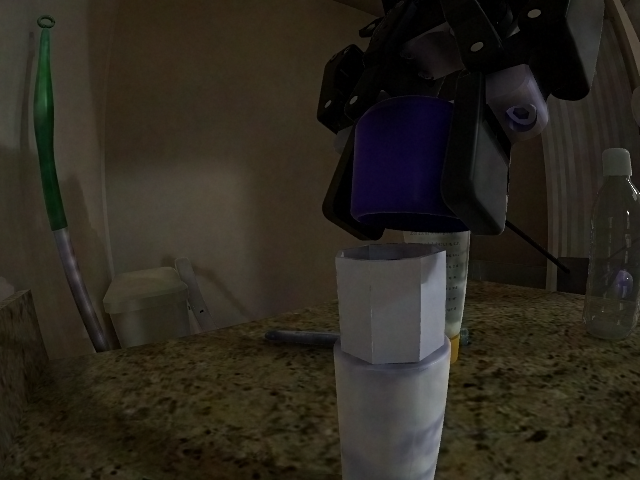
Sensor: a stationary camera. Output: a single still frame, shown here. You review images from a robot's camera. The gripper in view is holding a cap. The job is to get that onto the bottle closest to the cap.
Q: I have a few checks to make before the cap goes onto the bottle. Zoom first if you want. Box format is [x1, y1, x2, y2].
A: [320, 40, 610, 330]
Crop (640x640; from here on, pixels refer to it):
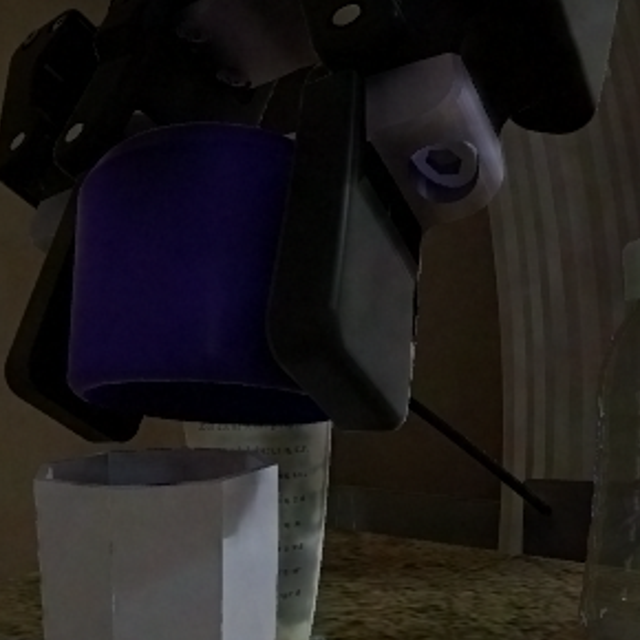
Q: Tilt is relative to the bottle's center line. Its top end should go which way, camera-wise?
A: Toward the camera.
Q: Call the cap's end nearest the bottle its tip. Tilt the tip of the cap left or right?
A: Right
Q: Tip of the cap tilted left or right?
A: Left
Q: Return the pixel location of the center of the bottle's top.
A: [152, 464]
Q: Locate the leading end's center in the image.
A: [212, 408]
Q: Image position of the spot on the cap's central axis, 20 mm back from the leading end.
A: [218, 254]
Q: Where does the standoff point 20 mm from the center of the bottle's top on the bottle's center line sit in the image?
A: [142, 304]
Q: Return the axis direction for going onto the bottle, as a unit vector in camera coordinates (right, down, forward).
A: [0.08, 0.99, 0.11]
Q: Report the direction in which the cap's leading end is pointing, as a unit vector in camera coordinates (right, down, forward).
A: [-0.09, 0.99, -0.07]
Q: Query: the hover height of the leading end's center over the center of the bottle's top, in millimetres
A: 6.7
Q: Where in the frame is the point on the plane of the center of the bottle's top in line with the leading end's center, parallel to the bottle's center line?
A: [215, 462]
